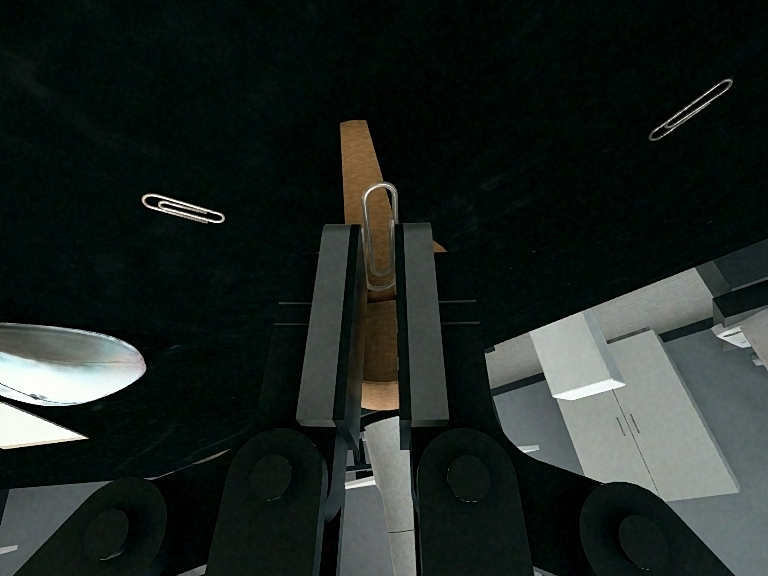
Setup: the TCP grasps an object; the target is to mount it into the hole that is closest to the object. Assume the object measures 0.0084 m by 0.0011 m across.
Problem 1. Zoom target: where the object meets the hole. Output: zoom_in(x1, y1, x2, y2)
zoom_in(340, 160, 510, 330)
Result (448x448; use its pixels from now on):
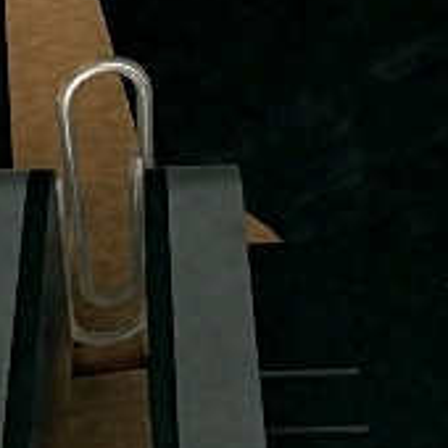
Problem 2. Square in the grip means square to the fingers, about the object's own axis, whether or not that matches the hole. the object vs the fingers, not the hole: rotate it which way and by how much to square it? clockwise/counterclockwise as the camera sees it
clockwise, 16°
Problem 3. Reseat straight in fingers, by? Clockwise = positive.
+16°
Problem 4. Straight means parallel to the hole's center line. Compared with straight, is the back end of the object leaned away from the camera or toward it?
Away from the camera
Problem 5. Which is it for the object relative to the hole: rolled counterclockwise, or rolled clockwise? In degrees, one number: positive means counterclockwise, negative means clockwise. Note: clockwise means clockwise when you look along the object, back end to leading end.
7
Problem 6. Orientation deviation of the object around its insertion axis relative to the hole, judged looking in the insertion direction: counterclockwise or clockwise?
counterclockwise
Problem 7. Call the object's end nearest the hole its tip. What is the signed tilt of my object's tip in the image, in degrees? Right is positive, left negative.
2°
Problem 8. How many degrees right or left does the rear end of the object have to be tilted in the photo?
2° right.
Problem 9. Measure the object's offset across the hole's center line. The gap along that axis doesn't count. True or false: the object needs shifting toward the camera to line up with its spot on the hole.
False
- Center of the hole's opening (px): [110, 358]
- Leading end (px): [111, 342]
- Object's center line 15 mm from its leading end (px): [104, 216]
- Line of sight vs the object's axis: 40 deg
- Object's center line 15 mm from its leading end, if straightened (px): [110, 248]
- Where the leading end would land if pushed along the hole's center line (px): [112, 384]
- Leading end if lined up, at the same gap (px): [110, 314]
